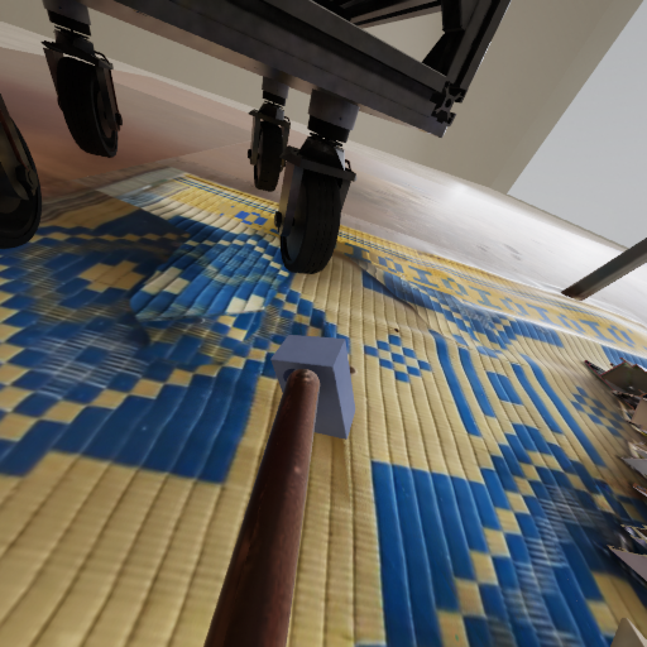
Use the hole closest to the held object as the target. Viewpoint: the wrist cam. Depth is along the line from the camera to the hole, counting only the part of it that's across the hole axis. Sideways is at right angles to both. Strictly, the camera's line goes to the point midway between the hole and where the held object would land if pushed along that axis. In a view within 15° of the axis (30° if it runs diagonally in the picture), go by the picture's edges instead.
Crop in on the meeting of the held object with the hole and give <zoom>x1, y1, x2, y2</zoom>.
<zoom>150, 310, 380, 540</zoom>
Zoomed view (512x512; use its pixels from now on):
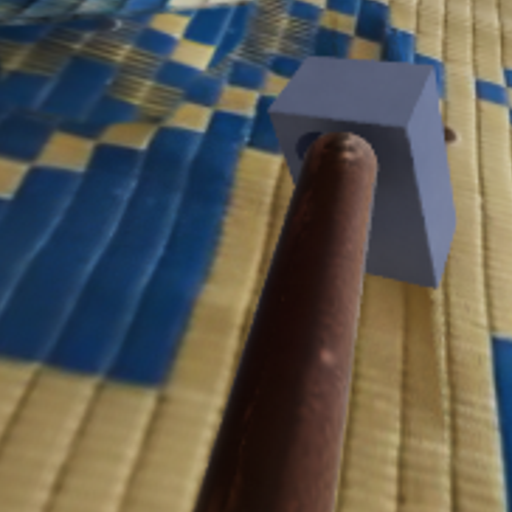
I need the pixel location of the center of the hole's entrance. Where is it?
[329, 159]
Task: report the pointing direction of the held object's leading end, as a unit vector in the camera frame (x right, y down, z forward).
[0.08, -0.45, 0.89]
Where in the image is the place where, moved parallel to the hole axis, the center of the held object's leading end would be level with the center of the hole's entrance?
[354, 134]
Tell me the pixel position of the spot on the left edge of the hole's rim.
[297, 141]
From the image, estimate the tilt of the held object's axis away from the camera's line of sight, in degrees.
41.0°
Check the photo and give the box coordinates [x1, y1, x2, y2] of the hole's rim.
[296, 131, 365, 185]
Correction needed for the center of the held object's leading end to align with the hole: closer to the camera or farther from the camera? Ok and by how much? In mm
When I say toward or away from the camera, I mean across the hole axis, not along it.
Farther, 17.2 mm
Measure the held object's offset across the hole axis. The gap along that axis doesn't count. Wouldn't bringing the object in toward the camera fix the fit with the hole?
No
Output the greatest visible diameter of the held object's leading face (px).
71 px
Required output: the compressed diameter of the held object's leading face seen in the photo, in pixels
54 px
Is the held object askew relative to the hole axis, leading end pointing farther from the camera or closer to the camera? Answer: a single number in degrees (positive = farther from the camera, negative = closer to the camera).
13.3
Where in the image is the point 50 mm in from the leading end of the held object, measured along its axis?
[308, 309]
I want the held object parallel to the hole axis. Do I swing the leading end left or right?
Right
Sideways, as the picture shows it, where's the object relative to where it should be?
Too far right
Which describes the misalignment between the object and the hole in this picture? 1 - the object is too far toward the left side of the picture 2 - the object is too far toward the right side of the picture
2
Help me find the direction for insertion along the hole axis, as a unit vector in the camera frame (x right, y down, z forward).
[0.33, -0.55, 0.77]
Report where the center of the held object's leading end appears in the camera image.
[342, 158]
